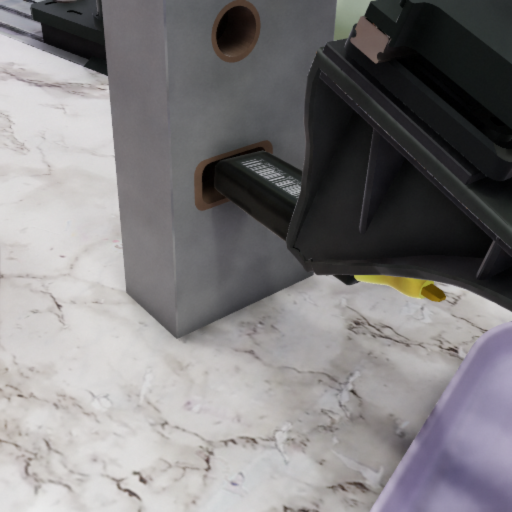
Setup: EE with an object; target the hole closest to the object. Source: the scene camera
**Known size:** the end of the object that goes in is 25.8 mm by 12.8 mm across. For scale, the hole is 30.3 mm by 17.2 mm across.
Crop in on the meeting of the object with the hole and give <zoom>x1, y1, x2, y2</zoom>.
<zoom>150, 50, 330, 230</zoom>
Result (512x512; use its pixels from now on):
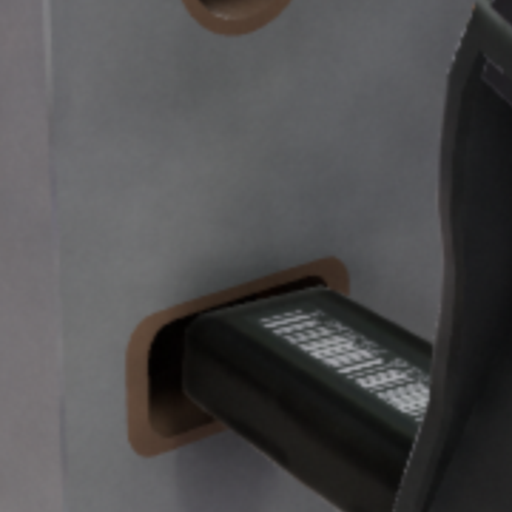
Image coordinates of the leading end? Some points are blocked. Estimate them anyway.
(252, 336)
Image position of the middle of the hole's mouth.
(240, 355)
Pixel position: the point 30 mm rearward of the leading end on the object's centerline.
(396, 429)
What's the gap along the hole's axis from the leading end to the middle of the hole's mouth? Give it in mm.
1.6 mm
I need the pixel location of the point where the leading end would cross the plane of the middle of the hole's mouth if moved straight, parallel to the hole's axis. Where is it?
(244, 332)
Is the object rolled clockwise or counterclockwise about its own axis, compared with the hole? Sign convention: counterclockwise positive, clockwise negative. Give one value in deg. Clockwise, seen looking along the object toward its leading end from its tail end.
-3.8
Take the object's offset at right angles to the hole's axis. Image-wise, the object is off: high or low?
High
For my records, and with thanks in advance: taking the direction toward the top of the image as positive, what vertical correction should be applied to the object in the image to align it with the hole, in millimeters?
-2.9 mm
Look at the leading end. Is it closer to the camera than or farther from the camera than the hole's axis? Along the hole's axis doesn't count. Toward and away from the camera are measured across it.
closer
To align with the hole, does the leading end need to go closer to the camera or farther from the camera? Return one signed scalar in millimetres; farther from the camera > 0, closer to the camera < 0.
1.7
